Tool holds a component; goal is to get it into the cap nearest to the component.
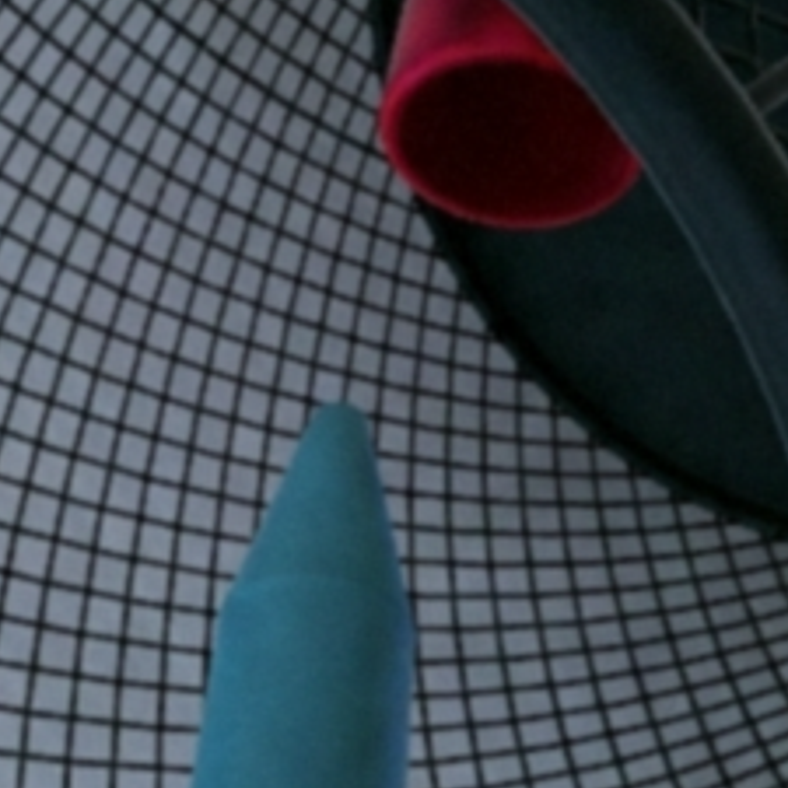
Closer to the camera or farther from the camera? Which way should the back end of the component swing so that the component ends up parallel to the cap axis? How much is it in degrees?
1 degree closer
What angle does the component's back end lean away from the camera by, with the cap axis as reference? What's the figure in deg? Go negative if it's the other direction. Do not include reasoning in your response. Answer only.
1
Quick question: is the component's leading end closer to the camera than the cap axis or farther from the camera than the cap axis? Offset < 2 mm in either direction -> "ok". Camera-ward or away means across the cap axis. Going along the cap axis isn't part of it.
farther
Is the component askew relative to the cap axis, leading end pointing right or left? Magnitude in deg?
4 degrees left
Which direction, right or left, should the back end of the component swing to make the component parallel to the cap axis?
left
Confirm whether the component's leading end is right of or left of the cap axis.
left
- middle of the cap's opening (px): (510, 141)
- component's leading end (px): (340, 413)
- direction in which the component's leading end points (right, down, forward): [0.13, -0.79, 0.60]
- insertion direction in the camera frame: [0.19, -0.76, 0.62]
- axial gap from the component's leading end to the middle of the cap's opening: 21 mm
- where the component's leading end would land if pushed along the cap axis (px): (389, 155)
